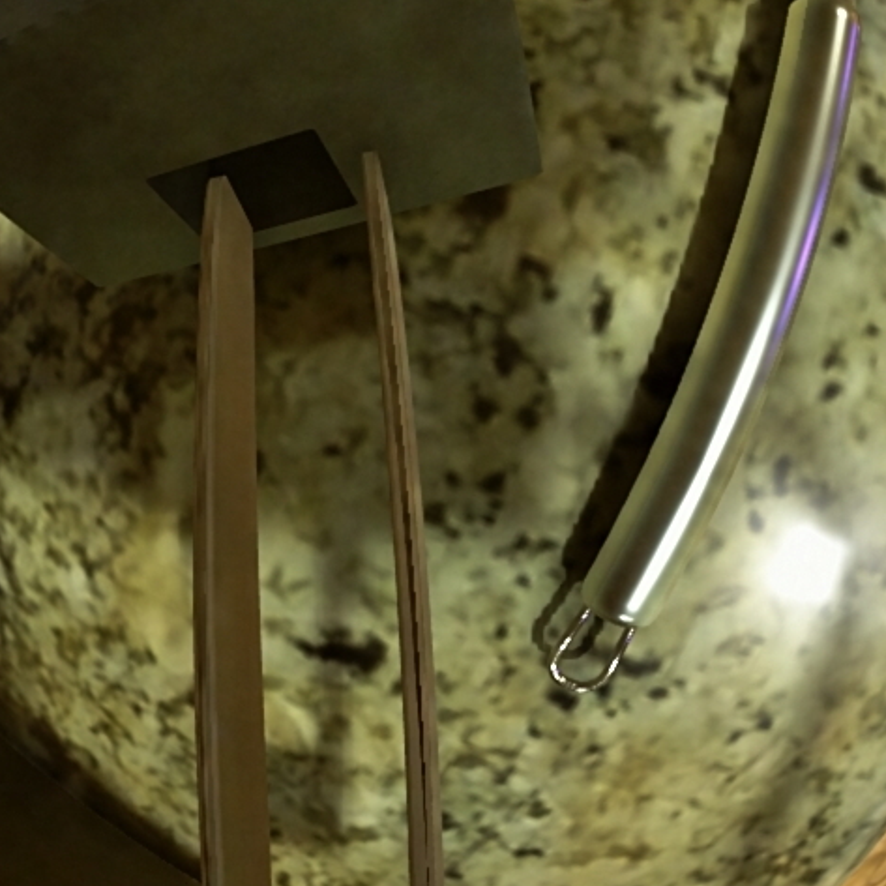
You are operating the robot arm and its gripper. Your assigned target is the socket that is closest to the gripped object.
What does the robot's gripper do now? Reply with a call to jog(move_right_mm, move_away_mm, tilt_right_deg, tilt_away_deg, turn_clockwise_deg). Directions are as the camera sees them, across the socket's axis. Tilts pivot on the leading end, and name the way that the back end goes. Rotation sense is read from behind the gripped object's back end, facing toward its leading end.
jog(-7.2, 0.5, 1, 1, -9)

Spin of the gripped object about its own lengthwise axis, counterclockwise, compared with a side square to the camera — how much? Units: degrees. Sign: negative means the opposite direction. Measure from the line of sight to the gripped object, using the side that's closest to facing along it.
+11

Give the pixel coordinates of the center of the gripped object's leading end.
x=302, y=193

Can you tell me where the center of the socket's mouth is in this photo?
x=254, y=192

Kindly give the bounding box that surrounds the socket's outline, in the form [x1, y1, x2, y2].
[143, 127, 358, 244]

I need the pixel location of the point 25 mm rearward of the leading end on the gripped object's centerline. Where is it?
x=308, y=347

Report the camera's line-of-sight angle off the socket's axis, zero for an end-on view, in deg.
54

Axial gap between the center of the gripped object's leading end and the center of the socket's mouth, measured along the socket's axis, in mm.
1 mm

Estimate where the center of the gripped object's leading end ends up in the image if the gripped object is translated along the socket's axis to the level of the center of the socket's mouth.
x=301, y=188

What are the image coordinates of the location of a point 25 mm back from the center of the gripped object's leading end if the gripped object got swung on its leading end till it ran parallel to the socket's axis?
x=313, y=348

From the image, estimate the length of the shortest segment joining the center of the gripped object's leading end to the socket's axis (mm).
7
